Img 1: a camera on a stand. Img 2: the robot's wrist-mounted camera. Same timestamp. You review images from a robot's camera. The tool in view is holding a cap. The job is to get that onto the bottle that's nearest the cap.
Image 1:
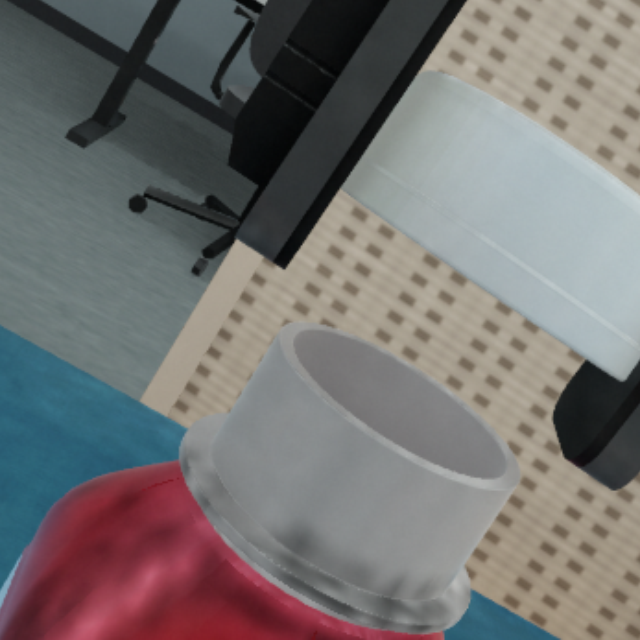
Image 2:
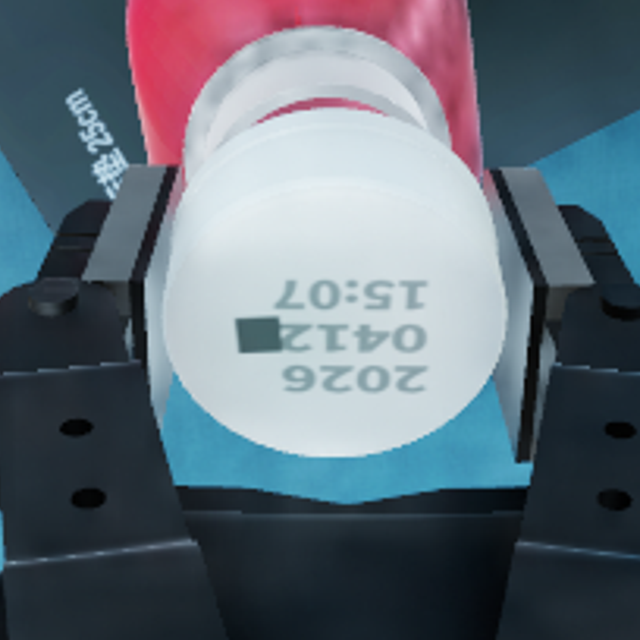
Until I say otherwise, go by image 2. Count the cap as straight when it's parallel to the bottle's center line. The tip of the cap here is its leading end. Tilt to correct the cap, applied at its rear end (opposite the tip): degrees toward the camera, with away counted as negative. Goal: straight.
8°
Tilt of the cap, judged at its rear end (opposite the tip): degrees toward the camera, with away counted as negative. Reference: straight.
-8°
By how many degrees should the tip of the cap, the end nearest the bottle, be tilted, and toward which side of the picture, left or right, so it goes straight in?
4° to the left
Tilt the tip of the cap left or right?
Left
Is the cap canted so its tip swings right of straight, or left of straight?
Right
